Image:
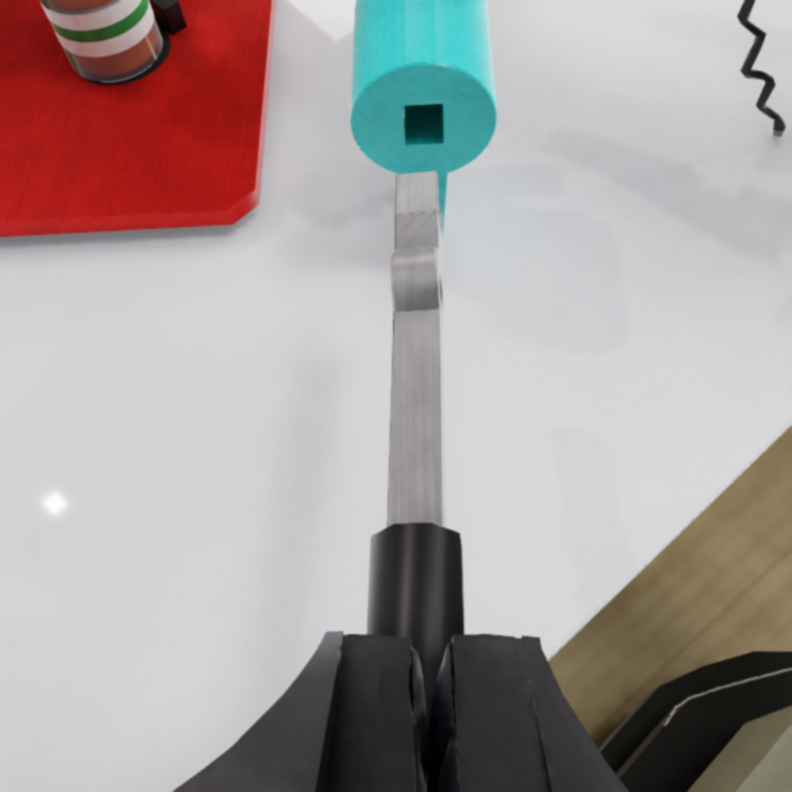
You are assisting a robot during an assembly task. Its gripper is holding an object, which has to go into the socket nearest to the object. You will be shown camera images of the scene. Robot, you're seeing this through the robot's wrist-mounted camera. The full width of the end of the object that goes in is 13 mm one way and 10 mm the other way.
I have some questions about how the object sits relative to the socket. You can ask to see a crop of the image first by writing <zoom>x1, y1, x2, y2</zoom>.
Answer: <zoom>250, 10, 690, 450</zoom>
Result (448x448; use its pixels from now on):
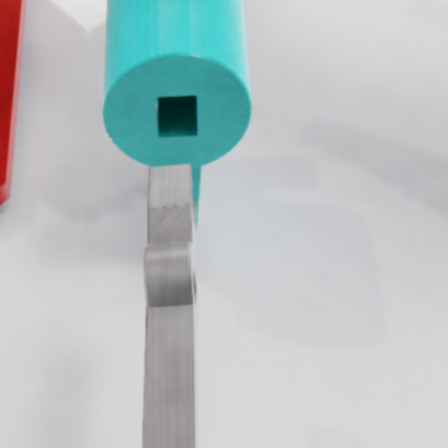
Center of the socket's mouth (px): (177, 117)
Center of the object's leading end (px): (172, 185)
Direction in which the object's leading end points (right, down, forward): [0.02, -0.82, 0.57]
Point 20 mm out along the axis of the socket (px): (178, 172)
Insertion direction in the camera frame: [0.00, -0.88, 0.48]
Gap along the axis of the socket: 33 mm
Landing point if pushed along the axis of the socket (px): (171, 92)
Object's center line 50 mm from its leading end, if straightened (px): (176, 362)
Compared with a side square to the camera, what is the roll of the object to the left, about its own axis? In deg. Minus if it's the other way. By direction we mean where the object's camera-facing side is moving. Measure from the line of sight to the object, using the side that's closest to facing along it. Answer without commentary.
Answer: 7
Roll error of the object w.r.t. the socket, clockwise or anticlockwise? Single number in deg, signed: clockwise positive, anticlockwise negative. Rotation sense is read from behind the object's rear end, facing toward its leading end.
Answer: -4
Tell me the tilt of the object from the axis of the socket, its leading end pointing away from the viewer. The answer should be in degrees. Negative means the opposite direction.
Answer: 6
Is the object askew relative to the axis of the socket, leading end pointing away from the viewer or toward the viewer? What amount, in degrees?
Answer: Away, 6°
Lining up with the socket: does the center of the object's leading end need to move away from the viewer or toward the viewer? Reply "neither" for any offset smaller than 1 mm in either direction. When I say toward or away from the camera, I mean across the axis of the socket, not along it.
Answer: Away
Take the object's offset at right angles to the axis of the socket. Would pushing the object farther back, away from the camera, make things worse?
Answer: No
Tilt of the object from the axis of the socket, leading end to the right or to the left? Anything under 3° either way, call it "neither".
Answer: neither
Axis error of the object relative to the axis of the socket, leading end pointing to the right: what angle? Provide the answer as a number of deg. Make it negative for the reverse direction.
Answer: 1
